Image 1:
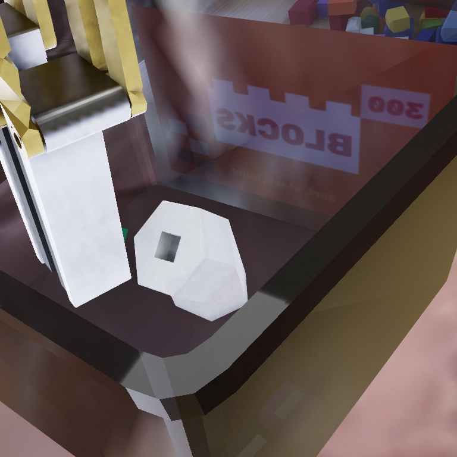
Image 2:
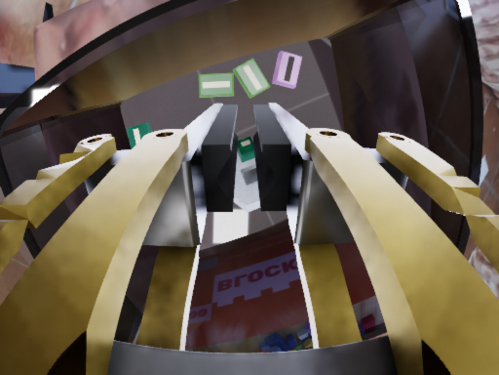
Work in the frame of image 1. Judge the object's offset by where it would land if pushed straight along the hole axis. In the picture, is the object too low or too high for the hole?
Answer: It's too low in the picture.

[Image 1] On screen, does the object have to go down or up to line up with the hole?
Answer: Up

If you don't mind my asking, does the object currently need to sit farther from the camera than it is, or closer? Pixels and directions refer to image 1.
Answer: farther

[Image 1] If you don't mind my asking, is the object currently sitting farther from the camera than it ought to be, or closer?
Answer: closer
